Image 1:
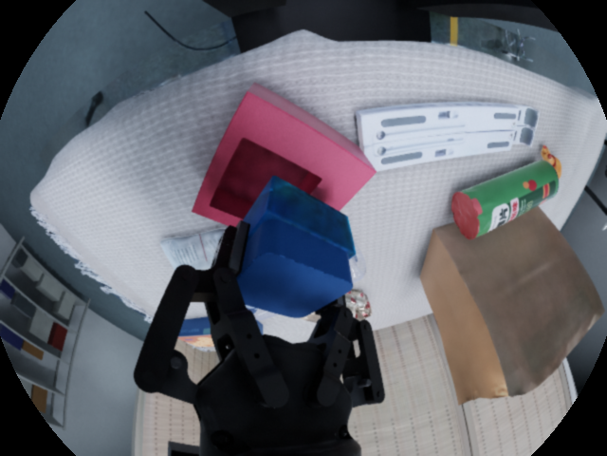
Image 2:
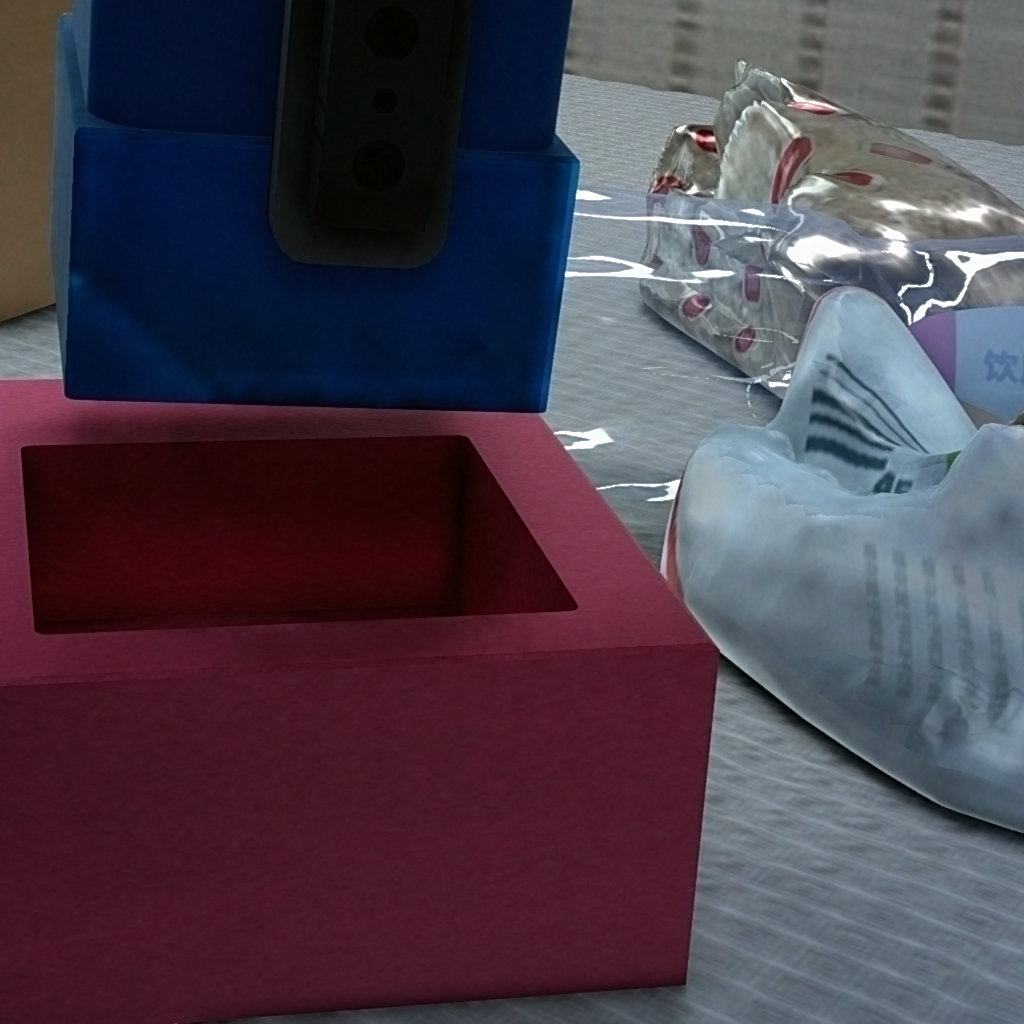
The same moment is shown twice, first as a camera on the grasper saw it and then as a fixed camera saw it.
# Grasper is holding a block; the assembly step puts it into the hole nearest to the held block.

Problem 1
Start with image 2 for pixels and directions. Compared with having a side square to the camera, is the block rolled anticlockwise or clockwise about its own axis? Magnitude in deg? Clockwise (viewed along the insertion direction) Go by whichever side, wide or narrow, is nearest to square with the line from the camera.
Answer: 9 degrees anticlockwise
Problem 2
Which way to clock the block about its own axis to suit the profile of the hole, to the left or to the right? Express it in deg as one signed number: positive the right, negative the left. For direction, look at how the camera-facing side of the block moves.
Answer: 0
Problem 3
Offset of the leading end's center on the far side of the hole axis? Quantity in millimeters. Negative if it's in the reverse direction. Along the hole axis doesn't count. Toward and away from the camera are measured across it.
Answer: 25.7
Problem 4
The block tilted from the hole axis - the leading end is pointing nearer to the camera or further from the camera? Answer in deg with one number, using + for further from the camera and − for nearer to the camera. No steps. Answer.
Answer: 4
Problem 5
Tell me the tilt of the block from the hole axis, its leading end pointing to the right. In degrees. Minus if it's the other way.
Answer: -3
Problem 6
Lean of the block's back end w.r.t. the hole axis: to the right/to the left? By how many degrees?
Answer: 3 degrees right
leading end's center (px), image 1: (289, 225)
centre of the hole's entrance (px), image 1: (262, 192)
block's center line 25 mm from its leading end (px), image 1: (287, 250)
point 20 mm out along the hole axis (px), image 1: (261, 208)
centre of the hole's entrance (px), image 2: (279, 521)
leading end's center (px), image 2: (283, 321)
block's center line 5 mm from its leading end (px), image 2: (285, 288)
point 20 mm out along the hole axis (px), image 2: (282, 383)
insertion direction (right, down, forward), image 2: [-0.06, 0.93, 0.36]
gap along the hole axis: 21.2 mm
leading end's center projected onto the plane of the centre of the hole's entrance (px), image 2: (280, 458)
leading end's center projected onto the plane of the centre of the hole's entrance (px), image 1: (287, 207)
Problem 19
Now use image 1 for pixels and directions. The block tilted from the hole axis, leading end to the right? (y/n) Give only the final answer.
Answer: yes
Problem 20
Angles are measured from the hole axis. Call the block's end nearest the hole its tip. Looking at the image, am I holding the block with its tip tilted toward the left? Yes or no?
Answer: No
